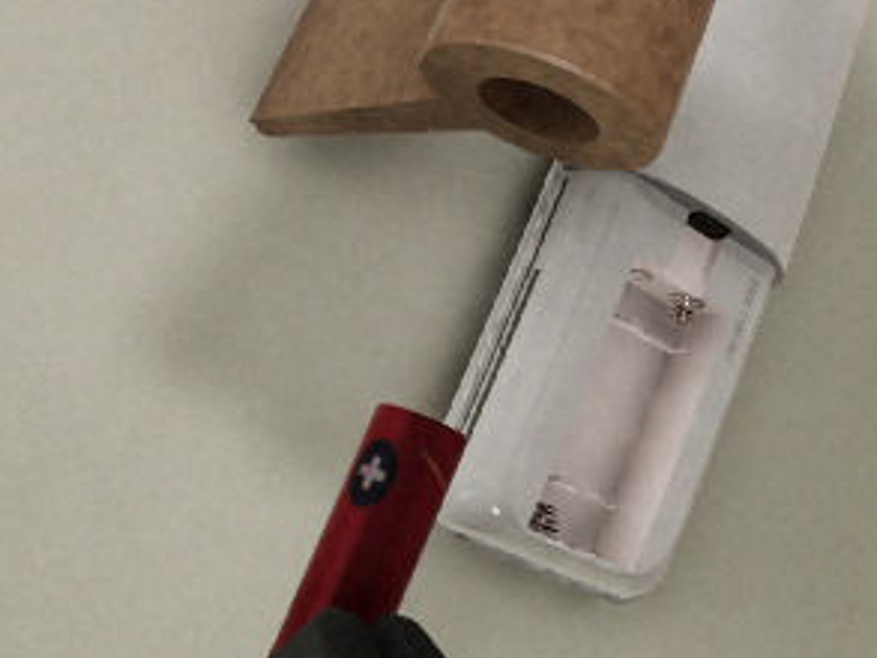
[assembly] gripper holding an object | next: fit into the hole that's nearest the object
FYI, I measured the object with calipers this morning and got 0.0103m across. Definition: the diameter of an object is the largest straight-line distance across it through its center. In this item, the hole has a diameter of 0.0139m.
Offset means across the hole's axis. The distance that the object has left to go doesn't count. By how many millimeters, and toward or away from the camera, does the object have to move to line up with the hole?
5 mm toward the camera.
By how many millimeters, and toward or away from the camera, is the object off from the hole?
5 mm away from the camera.
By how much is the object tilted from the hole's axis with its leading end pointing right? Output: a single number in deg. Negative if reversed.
-1
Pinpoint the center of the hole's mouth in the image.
[537, 111]
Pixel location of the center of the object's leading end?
[427, 409]
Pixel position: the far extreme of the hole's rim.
[529, 131]
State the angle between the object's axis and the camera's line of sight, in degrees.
83
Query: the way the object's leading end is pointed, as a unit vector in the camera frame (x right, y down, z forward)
[0.38, -0.86, 0.33]
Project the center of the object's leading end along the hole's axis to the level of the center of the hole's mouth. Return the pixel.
[544, 132]
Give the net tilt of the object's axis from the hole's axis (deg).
1
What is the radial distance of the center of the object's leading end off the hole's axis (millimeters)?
5
